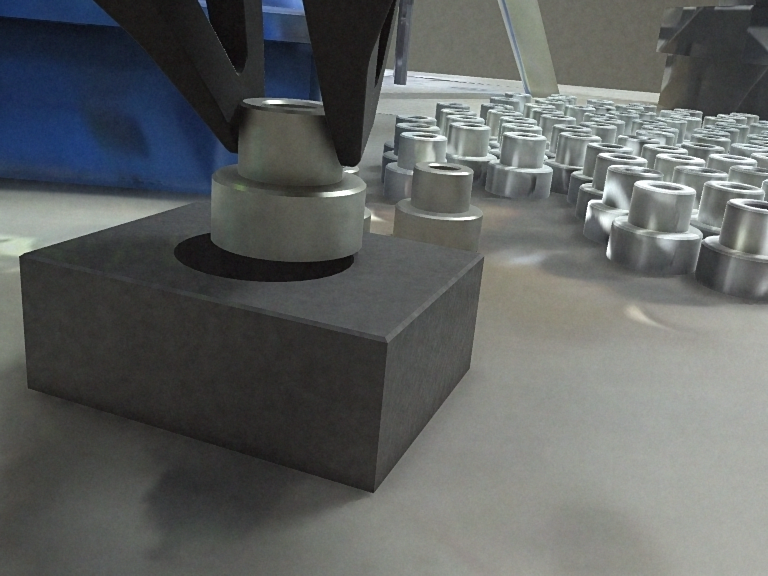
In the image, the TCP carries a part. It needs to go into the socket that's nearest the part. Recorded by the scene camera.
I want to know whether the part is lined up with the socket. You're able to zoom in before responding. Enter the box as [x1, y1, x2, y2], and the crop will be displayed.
[120, 50, 480, 410]
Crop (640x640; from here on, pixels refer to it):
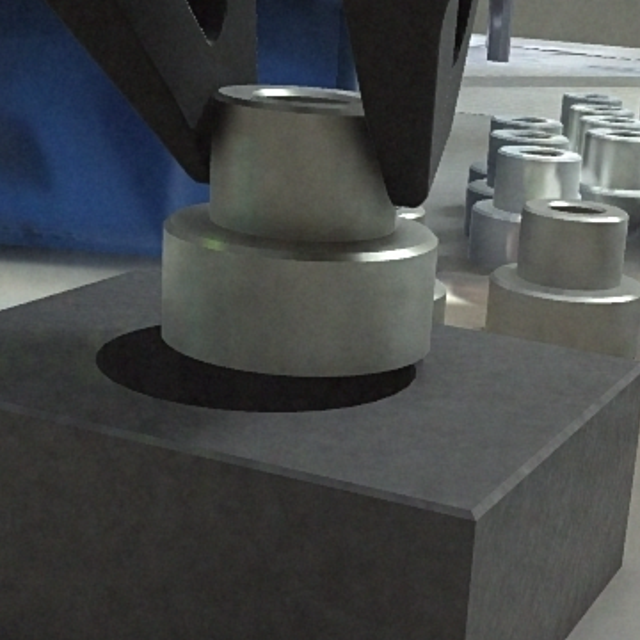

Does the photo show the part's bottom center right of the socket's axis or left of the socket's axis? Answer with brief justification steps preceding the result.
Bottom at (297, 336), socket at (258, 361)
Gap along the axis ≈ 2.0 mm
Pushed straight in, it lands at (296, 353)
Its miss has a component of 37.5 px right
Scale that way ≈ 9.24 px/mm
Offset = 37.5 / 9.24 = 4.1 mm
=> Right

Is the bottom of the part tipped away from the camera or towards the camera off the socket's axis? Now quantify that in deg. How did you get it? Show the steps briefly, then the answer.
Bottom at (297, 336)
20 mm back along its center line: (306, 154)
If it were straight, that would be at (305, 154)
The difference has a component of 0.0 px away from the camera
At about 1.44 px/mm, that's 0.0 / 1.44 = 0.0 mm
Its back end leans asin(0.0 / 20) = 0° that way
=> 0°

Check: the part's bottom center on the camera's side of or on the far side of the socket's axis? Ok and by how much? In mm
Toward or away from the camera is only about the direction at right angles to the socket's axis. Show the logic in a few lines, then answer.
Bottom at (297, 336), socket at (258, 361)
Gap along the axis ≈ 2.0 mm
Pushed straight in, it lands at (296, 353)
Its miss has a component of 9.3 px away from the camera
Scale that way ≈ 2.62 px/mm
Offset = 9.3 / 2.62 = 3.5 mm
=> Far side, 3.5 mm
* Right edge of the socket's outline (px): (416, 368)
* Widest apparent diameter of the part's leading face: 269 px
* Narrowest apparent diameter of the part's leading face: 72 px
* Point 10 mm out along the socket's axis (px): (262, 270)
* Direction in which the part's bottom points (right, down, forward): [-0.08, 0.94, 0.32]
